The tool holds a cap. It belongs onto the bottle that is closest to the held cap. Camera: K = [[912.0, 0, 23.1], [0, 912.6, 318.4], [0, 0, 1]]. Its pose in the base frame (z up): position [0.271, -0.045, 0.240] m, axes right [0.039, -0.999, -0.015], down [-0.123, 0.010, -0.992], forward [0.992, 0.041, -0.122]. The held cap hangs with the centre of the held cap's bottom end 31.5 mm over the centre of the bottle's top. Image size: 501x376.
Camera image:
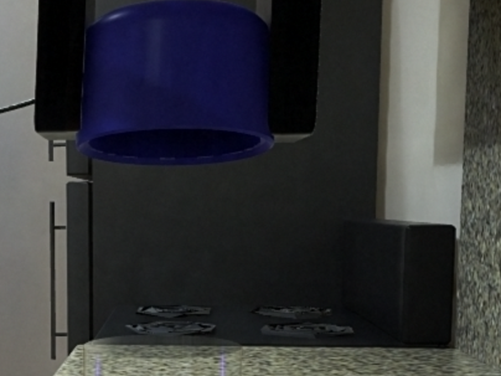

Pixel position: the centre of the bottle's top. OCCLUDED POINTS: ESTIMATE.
[161, 345]

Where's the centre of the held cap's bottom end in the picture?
[173, 149]

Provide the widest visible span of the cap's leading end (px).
198

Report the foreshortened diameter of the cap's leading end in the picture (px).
38

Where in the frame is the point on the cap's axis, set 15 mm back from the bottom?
[174, 55]

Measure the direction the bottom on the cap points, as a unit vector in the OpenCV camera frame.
[-0.02, 1.00, -0.01]

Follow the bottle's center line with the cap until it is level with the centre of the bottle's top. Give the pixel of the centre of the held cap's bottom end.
[172, 343]

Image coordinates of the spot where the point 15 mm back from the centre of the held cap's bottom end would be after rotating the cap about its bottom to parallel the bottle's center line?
[173, 52]

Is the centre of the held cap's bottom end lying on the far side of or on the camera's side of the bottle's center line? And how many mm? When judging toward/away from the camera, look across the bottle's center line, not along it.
2 mm to the far side

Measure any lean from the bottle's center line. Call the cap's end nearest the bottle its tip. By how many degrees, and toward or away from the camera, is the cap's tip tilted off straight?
8 degrees, toward the camera.

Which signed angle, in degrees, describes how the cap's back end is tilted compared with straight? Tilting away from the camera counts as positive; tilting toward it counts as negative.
+8°

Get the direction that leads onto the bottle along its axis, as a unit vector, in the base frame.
[0.00, 0.00, -1.00]

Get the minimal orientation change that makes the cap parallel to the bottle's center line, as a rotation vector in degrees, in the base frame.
[-1, -7, 0]

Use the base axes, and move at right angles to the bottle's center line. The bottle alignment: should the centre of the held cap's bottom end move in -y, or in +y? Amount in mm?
2 mm +y

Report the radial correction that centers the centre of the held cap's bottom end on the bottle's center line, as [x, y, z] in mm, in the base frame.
[-1.8, 1.9, 0.0]

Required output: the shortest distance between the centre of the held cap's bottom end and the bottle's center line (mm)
3

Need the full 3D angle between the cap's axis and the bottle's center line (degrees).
8
